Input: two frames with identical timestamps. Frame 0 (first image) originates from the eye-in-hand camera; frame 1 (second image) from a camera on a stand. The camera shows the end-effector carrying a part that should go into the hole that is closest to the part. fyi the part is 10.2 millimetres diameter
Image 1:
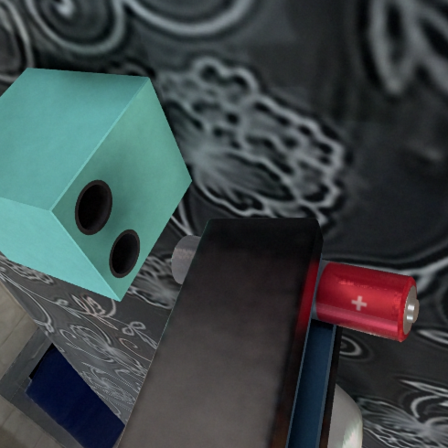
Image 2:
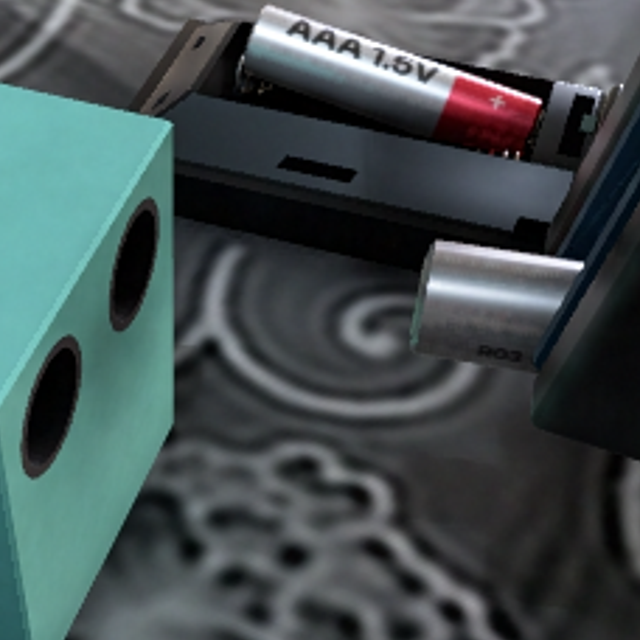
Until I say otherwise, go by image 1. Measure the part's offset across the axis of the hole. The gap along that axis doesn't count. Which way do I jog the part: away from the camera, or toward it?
away

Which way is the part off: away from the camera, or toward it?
toward

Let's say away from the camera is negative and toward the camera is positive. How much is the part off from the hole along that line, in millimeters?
+1.9 mm

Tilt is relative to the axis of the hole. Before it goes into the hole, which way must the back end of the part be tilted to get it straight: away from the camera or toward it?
The back end must be tilted 6° away from the camera.

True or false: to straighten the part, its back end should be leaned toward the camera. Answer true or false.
false

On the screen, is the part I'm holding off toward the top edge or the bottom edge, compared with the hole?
bottom

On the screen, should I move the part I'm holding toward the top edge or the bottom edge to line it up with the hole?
top

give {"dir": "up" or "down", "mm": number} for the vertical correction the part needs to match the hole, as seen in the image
{"dir": "up", "mm": 5.7}

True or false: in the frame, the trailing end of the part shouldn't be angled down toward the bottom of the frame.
False
